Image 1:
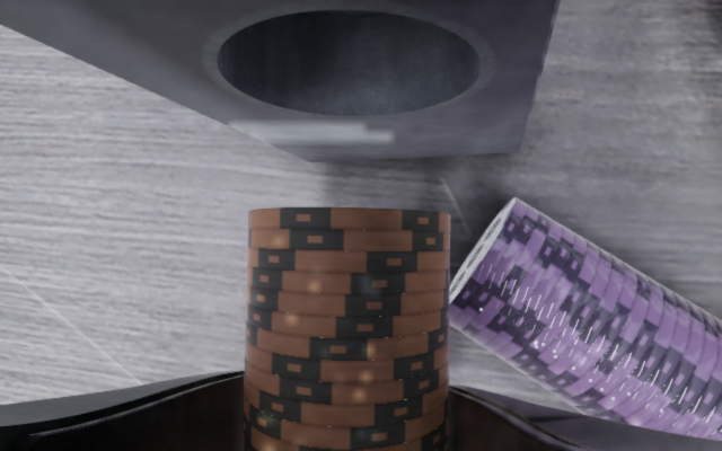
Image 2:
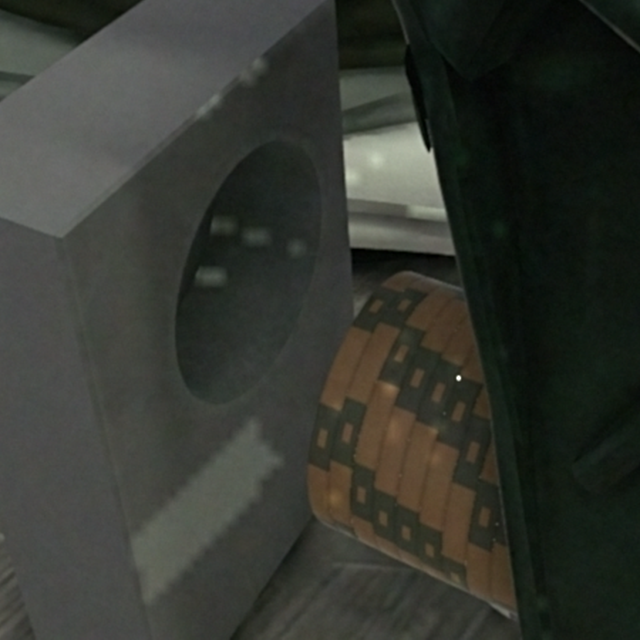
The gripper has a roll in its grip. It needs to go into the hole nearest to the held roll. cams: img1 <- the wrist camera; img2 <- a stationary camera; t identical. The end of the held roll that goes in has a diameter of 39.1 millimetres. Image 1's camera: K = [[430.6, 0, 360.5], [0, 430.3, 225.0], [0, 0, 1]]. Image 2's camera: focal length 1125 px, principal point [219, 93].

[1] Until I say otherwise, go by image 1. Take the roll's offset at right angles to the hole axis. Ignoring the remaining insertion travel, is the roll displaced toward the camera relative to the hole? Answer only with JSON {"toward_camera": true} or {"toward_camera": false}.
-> {"toward_camera": false}
